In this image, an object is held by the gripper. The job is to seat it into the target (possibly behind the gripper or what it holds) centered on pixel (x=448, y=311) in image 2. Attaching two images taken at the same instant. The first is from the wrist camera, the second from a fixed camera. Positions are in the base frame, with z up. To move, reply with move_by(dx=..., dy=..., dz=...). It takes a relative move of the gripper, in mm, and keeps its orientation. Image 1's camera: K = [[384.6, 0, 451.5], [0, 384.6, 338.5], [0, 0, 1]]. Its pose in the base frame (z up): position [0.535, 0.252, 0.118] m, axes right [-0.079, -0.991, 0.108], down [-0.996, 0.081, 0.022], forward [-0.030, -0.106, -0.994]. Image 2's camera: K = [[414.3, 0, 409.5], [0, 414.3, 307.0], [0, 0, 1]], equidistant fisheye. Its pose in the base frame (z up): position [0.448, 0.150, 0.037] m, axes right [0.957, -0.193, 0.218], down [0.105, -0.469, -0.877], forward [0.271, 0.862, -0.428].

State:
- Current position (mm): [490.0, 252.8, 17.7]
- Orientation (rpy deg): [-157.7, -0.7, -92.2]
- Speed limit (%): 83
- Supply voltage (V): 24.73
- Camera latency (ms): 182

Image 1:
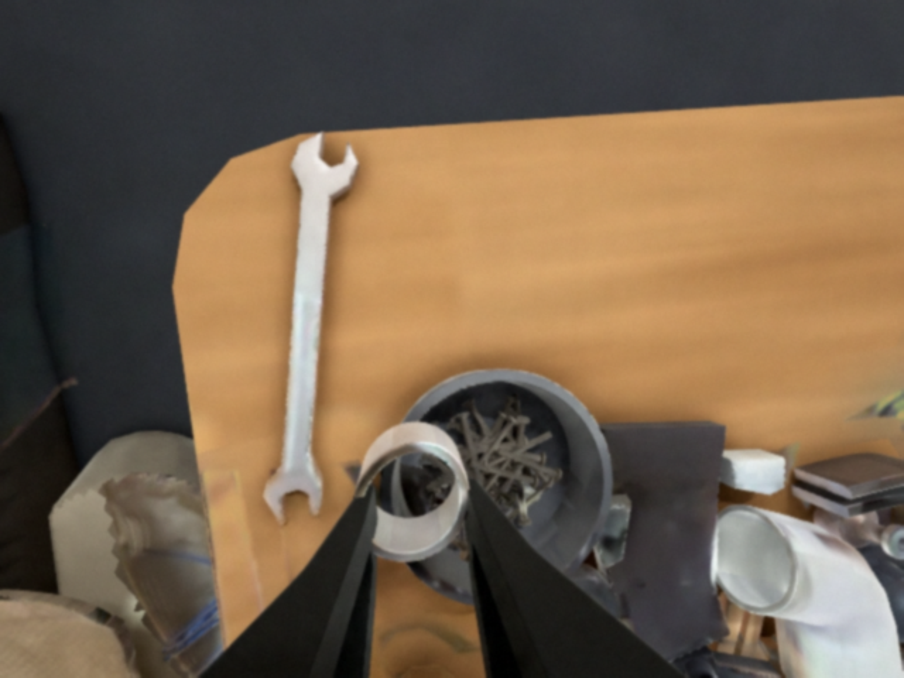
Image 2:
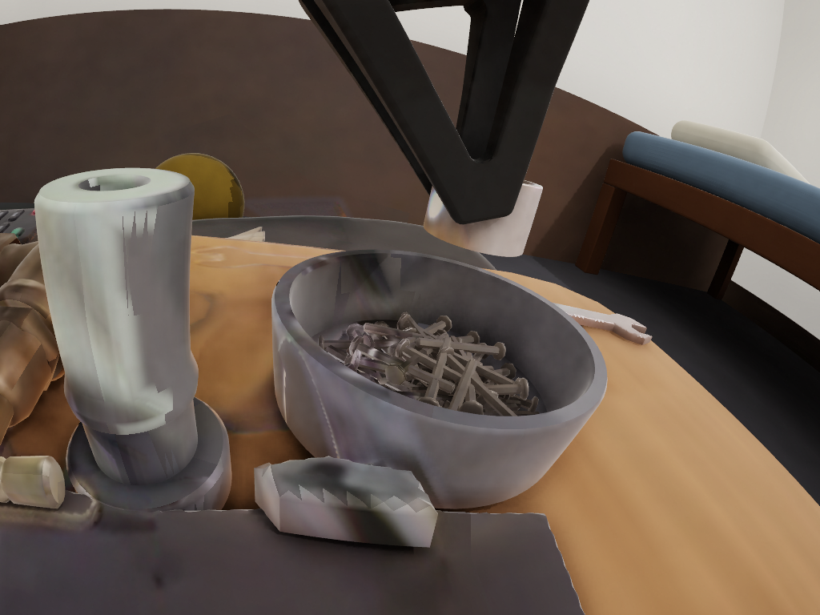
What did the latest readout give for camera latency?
182 ms
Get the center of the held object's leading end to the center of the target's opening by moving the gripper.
move_by(dx=-12.9, dy=-27.2, dz=-10.5)
